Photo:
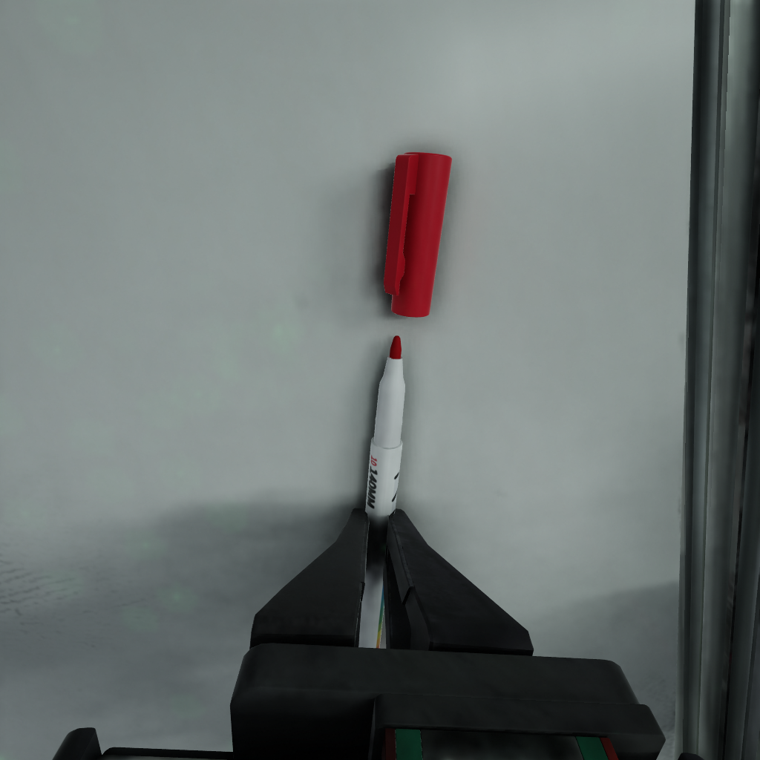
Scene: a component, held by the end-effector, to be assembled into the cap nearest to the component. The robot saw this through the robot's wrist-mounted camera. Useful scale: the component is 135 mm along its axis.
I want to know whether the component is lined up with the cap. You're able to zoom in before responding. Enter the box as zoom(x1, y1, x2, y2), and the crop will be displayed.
zoom(330, 280, 490, 440)
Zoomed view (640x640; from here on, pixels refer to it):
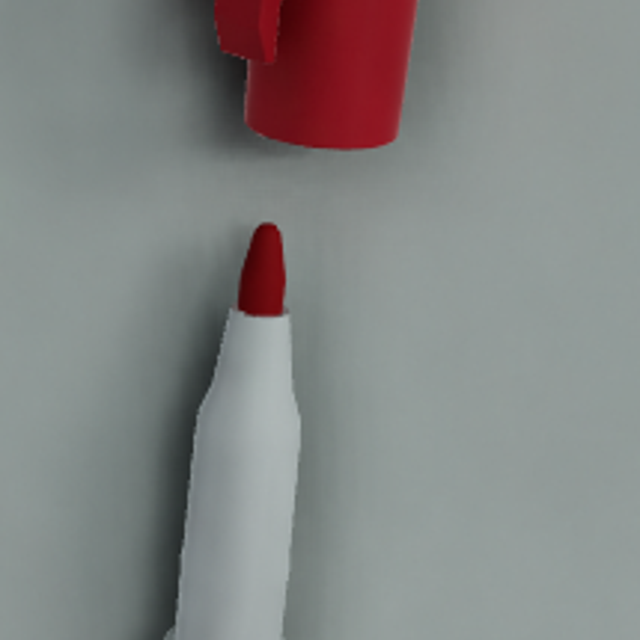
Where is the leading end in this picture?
(268, 222)
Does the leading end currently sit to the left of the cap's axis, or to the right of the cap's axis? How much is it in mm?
left, 3.0 mm
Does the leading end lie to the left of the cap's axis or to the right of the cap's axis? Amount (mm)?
left, 3.0 mm
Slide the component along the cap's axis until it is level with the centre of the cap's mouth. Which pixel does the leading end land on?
(278, 121)
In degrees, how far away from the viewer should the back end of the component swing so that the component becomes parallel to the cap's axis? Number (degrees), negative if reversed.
+1
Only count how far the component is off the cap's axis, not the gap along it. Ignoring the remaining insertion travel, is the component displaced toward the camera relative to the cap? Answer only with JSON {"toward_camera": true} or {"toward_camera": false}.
{"toward_camera": false}
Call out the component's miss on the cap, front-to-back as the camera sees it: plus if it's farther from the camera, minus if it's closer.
+1.5 mm
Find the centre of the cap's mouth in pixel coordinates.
(320, 130)
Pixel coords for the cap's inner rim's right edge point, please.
(387, 136)
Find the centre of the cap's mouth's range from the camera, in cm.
12.8 cm
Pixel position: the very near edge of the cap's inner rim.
(319, 146)
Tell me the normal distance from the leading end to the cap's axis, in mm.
3.4 mm
